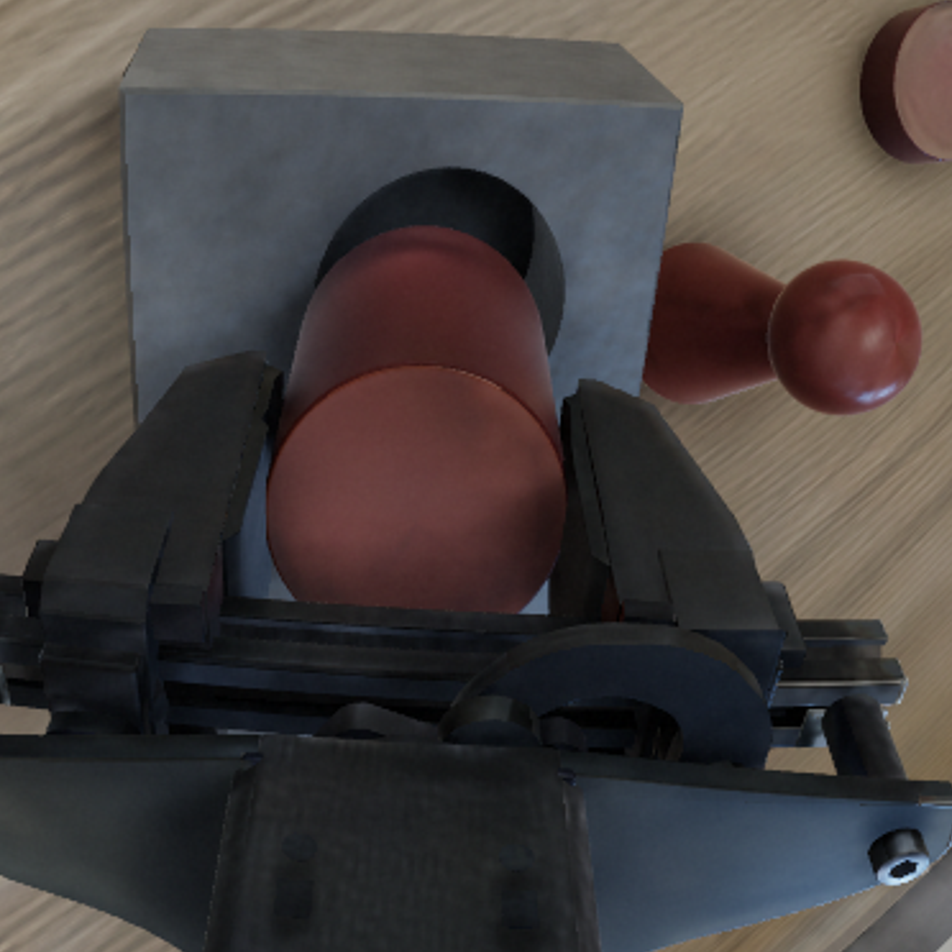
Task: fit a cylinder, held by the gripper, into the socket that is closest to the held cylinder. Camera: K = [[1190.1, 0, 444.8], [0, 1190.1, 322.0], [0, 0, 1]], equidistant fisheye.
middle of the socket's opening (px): (440, 307)
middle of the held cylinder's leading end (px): (420, 357)
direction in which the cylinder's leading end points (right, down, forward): [-0.02, -0.44, 0.90]
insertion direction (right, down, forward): [-0.12, -0.45, 0.88]
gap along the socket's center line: 2.0 mm
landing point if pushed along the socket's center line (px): (419, 351)

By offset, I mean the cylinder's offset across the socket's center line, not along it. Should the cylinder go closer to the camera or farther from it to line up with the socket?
Closer

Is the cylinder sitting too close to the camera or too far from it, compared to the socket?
Too far

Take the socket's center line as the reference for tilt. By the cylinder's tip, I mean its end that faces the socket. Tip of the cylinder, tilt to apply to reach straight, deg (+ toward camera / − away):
2°

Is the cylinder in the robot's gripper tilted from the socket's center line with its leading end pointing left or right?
right

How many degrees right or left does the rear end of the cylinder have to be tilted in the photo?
6° right.
